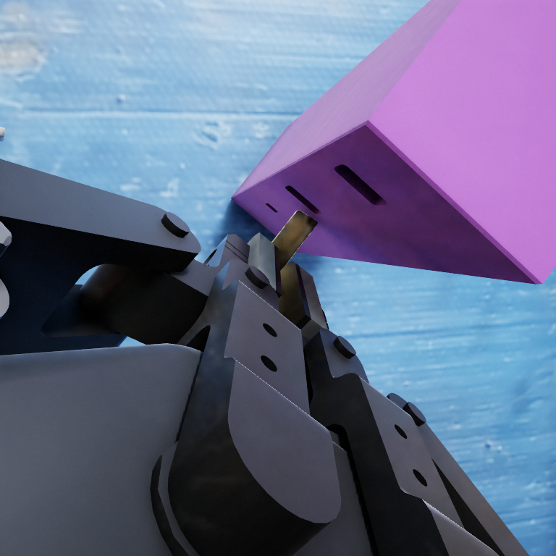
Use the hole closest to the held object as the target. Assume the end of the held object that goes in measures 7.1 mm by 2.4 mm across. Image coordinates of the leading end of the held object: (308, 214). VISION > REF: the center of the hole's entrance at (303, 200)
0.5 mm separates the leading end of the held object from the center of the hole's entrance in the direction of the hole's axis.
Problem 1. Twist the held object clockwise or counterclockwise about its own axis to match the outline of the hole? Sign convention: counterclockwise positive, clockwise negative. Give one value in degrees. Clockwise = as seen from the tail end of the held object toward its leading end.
-5

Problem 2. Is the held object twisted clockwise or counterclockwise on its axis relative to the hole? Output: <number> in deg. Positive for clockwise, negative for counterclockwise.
-5

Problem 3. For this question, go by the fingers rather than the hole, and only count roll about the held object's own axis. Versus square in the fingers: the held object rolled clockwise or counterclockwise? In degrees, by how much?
7° counterclockwise

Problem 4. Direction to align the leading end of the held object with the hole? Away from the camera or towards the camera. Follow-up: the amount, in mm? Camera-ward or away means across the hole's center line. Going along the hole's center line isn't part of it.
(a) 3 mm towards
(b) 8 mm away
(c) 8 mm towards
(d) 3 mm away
c

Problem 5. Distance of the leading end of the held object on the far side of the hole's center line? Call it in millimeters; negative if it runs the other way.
8

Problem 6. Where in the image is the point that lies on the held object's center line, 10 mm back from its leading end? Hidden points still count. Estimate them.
(287, 242)

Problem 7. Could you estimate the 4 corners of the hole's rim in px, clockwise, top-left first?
(284, 187), (289, 184), (322, 213), (315, 214)

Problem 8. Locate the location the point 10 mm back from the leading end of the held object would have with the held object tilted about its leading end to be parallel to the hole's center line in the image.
(287, 242)

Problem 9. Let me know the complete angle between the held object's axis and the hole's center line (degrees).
1
